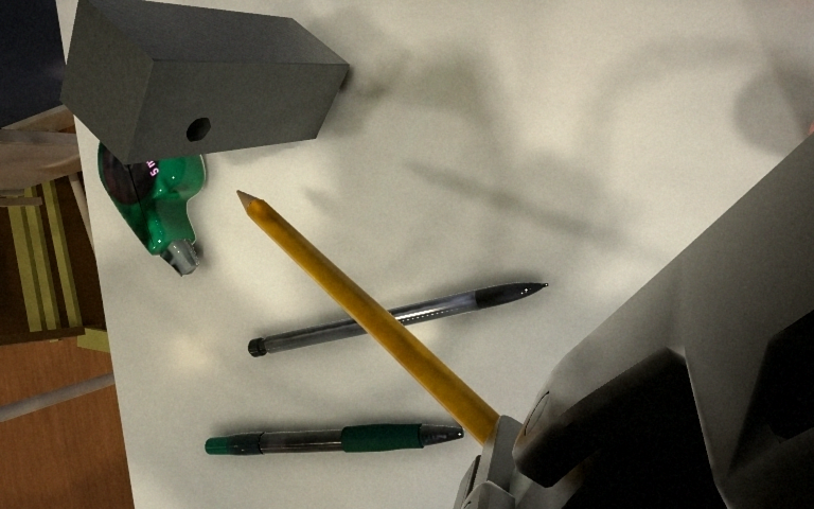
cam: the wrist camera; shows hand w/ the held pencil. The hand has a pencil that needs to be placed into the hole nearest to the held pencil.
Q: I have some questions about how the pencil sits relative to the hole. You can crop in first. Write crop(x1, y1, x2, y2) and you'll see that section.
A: crop(130, 60, 310, 240)
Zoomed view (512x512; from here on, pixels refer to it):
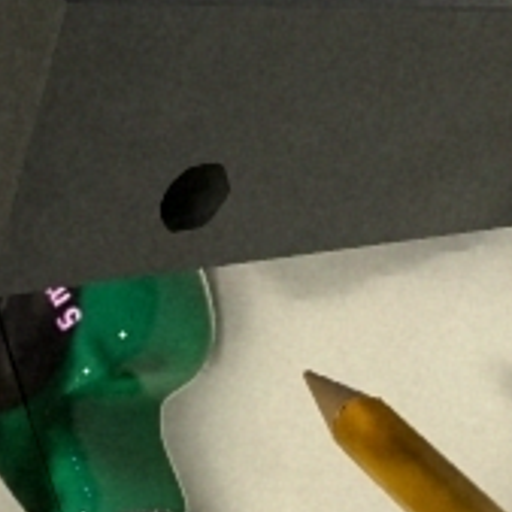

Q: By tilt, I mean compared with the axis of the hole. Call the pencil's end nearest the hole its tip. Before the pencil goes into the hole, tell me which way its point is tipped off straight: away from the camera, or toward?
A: Away
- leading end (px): (305, 373)
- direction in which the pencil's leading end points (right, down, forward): [-0.62, -0.48, 0.62]
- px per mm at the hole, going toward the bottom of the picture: 8.2
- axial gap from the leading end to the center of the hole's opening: 27.6 mm
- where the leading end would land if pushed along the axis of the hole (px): (159, 233)
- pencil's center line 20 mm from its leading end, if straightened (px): (418, 480)
